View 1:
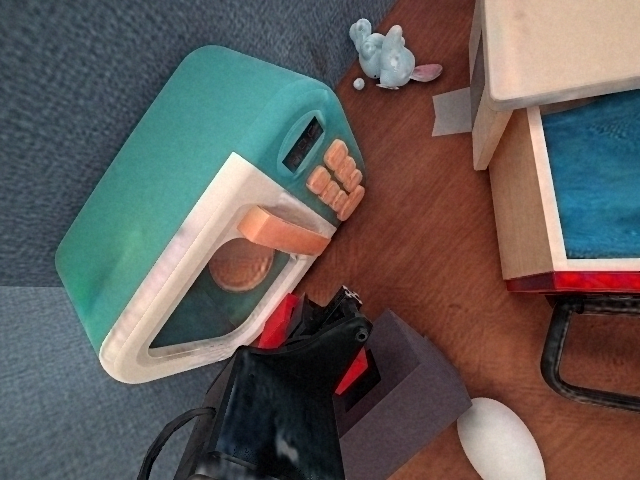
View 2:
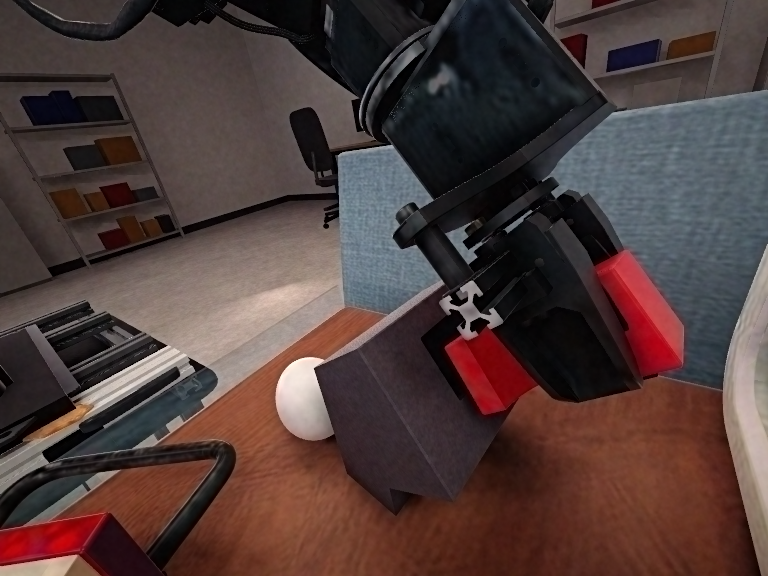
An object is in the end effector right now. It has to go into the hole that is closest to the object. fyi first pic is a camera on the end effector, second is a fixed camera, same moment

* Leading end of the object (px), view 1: [351, 363]
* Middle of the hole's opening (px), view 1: [358, 378]
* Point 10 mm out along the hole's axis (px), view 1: [347, 369]
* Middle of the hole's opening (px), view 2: [459, 349]
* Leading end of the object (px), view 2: [480, 365]
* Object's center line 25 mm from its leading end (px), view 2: [536, 343]
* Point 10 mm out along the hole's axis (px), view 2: [478, 343]
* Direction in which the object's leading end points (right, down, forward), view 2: [-0.57, 0.46, 0.69]
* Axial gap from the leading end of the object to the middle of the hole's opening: 6 mm
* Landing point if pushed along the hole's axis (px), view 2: [469, 367]
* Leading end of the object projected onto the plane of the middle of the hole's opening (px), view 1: [357, 368]
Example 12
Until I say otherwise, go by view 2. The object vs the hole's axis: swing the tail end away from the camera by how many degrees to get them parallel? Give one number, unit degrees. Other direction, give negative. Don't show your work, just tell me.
-4.8
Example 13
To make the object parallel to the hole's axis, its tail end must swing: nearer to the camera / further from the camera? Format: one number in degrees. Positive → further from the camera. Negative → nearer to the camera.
-4.8
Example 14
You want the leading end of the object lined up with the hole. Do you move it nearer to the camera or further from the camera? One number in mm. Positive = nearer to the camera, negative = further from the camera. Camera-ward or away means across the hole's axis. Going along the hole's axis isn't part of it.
2
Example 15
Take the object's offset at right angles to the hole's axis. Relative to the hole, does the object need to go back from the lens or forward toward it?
Forward toward the lens, 2 mm.
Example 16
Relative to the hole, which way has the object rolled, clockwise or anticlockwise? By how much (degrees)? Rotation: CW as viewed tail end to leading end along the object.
7.9° clockwise
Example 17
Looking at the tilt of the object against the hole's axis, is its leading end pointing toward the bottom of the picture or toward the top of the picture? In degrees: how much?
6.3° down
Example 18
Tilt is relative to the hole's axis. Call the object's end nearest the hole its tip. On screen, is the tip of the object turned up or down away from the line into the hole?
down
